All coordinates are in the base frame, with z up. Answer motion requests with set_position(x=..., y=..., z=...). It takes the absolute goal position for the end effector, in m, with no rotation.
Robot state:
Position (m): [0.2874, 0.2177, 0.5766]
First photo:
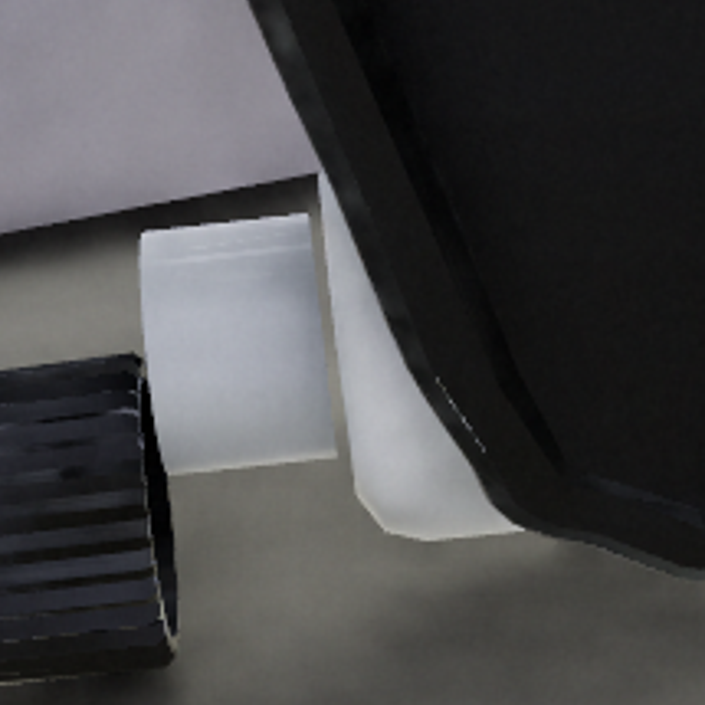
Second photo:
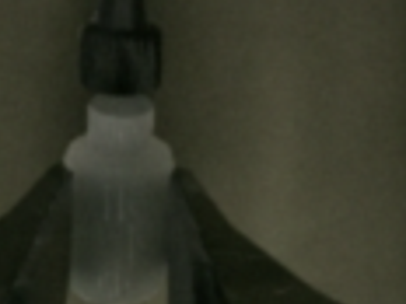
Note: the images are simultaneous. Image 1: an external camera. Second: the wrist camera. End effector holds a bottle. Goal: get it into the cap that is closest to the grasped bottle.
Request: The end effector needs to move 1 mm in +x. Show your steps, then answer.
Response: Now at [0.2874, 0.2177, 0.5766]
Move by [0.0010, 0.0000, 0.0000]
x: 0.2874 + 0.0010 = 0.2884
y: 0.2177 + 0.0000 = 0.2177
z: 0.5766 + 0.0000 = 0.5766
Answer: set_position(x=0.2884, y=0.2177, z=0.5766)
